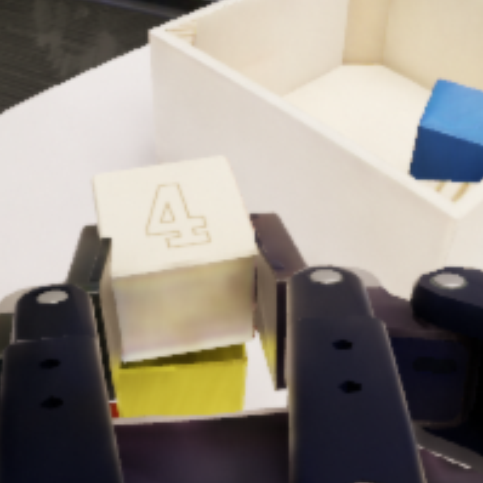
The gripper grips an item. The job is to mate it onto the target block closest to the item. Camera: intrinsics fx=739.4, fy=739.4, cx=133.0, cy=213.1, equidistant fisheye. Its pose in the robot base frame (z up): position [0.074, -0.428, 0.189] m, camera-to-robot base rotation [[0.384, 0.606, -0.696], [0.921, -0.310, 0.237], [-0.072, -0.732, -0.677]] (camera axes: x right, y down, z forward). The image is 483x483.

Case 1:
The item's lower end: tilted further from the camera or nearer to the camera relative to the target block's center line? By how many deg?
1° further
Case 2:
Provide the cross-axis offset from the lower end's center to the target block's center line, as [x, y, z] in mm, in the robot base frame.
[-0.4, -0.4, 0.0]
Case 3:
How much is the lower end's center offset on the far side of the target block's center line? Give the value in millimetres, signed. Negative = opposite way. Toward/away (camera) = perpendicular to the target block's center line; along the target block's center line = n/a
-0.2
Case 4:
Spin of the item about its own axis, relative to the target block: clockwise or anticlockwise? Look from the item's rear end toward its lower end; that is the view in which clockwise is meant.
anticlockwise
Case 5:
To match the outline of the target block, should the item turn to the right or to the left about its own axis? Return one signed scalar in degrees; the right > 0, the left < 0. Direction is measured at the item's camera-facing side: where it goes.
-6
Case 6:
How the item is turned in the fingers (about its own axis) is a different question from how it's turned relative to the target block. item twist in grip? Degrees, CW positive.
-7°
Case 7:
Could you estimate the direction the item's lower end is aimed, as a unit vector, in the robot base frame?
[-0.01, 0.02, -1.00]
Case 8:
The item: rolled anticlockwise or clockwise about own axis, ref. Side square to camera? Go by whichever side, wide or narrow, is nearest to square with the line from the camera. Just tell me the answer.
anticlockwise
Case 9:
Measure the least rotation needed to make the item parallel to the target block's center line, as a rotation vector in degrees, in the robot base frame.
[-1, -1, 0]
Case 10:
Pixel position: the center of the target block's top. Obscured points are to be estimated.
(175, 314)
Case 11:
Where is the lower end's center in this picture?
(177, 301)
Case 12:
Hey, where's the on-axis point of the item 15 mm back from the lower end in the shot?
(174, 256)
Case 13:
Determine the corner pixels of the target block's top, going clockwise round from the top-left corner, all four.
(109, 270), (233, 261), (249, 362), (110, 372)
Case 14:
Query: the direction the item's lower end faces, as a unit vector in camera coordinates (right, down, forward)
[0.09, 0.72, 0.69]
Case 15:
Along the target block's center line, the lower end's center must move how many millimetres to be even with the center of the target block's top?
4.7 mm
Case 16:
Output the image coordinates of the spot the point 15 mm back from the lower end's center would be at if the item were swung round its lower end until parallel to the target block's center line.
(175, 255)
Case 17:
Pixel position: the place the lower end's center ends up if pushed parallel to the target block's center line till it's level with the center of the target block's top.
(177, 314)
